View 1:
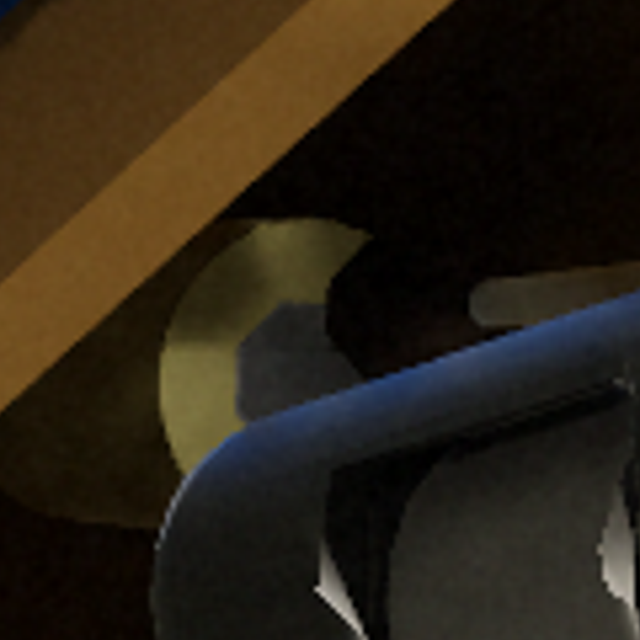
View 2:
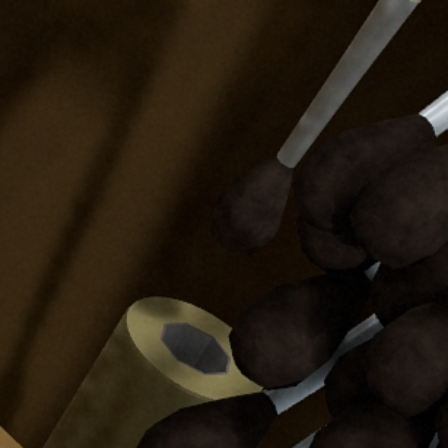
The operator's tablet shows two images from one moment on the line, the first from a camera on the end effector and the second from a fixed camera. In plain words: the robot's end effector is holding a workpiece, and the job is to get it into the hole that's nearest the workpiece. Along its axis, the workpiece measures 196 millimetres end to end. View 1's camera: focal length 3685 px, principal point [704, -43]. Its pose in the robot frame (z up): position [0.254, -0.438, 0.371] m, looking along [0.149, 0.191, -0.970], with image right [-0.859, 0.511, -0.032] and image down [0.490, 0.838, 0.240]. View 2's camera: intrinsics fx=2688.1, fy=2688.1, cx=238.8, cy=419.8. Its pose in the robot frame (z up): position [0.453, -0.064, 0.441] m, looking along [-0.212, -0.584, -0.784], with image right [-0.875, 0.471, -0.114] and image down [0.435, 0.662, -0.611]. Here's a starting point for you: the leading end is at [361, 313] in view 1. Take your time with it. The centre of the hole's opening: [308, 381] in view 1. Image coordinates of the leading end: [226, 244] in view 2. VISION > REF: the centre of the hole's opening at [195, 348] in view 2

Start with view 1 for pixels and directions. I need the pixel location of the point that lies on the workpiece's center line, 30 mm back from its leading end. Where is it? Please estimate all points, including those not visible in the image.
[558, 299]

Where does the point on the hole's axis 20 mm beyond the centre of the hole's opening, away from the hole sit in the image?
[413, 384]

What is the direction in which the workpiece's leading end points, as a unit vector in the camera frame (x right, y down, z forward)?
[-0.58, 0.11, 0.81]

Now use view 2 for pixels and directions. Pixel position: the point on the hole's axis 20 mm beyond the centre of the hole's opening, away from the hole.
[248, 266]

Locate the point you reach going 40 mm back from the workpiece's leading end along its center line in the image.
[347, 73]

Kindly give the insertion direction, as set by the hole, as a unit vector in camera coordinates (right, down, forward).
[-0.47, 0.72, 0.51]

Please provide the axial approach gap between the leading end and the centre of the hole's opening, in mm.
19 mm

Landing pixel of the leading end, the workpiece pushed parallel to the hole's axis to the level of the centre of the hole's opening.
[178, 321]

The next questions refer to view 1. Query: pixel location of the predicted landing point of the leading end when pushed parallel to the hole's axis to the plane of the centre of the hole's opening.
[265, 313]

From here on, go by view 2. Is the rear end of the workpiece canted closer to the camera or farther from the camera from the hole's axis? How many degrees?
farther, 2.7 degrees

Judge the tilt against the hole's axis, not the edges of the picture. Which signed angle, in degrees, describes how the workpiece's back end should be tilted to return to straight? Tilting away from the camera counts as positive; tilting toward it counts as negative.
-2.7°

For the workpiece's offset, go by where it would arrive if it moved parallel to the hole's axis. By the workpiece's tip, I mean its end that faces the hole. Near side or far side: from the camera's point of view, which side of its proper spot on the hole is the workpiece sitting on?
Far side

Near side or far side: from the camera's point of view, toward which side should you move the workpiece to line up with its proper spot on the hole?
Near side

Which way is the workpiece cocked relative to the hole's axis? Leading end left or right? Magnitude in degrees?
left, 3.0 degrees

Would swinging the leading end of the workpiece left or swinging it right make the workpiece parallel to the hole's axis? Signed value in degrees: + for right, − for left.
3.0

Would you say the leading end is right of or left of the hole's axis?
left

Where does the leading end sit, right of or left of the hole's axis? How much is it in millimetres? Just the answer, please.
left, 5 mm

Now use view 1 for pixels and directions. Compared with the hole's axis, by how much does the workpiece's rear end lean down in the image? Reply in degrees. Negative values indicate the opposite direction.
-2.1

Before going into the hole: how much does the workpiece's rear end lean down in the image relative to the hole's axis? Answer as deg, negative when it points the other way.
-2.1
